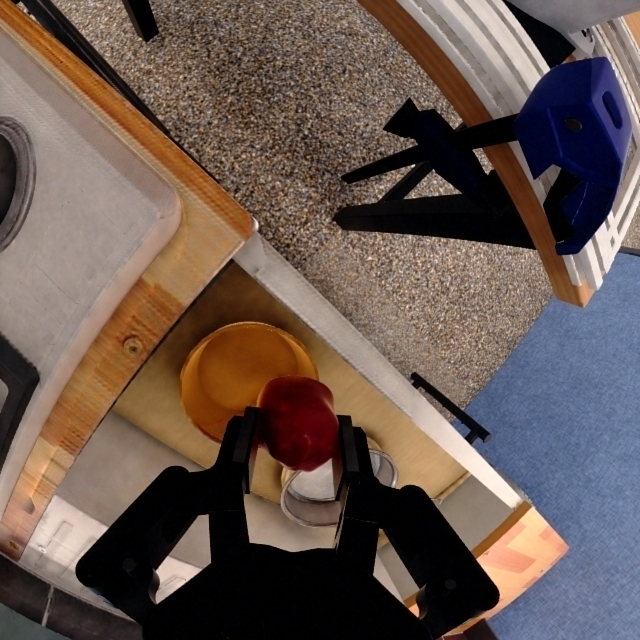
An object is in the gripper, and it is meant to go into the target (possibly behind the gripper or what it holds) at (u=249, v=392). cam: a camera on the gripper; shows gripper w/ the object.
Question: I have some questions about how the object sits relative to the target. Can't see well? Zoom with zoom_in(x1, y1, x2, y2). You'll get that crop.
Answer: zoom_in(110, 220, 480, 590)
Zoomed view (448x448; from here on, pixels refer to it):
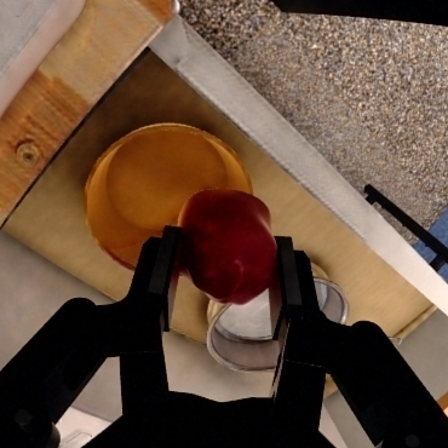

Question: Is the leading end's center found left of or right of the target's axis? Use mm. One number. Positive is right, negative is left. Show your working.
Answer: Leading end at (223, 226), target at (169, 209)
Gap along the axis ≈ 18.2 mm
Pushed straight in, it lands at (216, 207)
Its miss has a component of 46.1 px right
Scale that way ≈ 2.08 px/mm
Offset = 46.1 / 2.08 = 22.2 mm
Answer: 22.2

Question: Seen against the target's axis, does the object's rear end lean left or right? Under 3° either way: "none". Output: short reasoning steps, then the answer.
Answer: Leading end at (223, 226)
30 mm back along its center line: (232, 270)
If it were straight, that would be at (238, 266)
The difference has a component of 7.4 px left
At about 2.63 px/mm, that's 7.4 / 2.63 = 2.8 mm
Its rear end leans asin(2.8 / 30) = 5° that way, so its leading end points right
Answer: Left

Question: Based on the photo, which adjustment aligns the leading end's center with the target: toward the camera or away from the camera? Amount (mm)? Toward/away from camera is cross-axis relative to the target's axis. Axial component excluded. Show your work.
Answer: Leading end at (223, 226), target at (169, 209)
Gap along the axis ≈ 18.2 mm
Pushed straight in, it lands at (216, 207)
Its miss has a component of 8.9 px away from the camera
Scale that way ≈ 1.82 px/mm
Offset = 8.9 / 1.82 = 4.9 mm
Answer: Toward, 4.9 mm

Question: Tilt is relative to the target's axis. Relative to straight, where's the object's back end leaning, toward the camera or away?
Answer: It's leaning away from the camera.

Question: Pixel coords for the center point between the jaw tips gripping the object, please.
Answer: (226, 257)

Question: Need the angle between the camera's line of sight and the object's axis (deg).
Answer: 35°

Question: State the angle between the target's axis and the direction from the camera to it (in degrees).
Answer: 29°

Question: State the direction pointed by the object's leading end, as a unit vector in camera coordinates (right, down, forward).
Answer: [-0.17, -0.33, 0.93]
